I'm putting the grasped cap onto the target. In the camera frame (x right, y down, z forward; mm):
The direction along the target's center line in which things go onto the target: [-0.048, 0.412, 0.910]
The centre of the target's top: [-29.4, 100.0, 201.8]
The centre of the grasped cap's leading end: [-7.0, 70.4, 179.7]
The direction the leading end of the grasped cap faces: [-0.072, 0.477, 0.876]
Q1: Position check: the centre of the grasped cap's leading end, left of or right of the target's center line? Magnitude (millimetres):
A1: 21 mm right
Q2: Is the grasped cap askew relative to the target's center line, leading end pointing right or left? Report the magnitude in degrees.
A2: 1° left
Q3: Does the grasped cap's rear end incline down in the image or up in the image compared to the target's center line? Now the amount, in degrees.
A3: 4° up
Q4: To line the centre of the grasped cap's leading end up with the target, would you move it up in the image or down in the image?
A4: down
